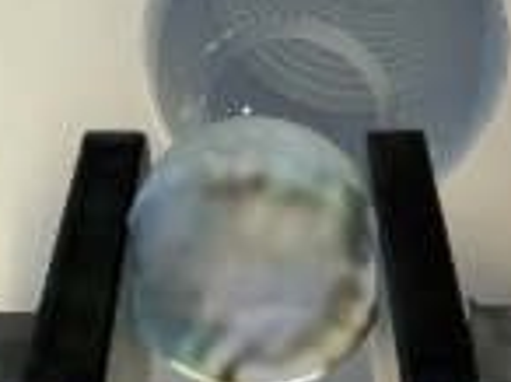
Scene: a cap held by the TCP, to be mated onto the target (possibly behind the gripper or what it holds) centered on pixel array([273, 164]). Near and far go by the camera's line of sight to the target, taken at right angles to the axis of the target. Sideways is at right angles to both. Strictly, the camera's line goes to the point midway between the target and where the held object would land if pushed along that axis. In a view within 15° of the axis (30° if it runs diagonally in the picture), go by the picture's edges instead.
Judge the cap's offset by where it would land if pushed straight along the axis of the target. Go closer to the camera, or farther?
Closer.
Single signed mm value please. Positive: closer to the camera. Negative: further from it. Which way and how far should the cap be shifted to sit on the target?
2
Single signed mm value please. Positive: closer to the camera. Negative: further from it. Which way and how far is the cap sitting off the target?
-2
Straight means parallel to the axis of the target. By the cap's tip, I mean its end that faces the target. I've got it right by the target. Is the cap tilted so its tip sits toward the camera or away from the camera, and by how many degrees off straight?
Tip away from the camera, 12°
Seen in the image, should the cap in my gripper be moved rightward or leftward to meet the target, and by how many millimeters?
Leftward, 1 mm
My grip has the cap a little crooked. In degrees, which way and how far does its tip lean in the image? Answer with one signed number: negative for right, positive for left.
6°
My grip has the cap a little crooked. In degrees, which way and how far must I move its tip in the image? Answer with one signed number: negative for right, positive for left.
-6°
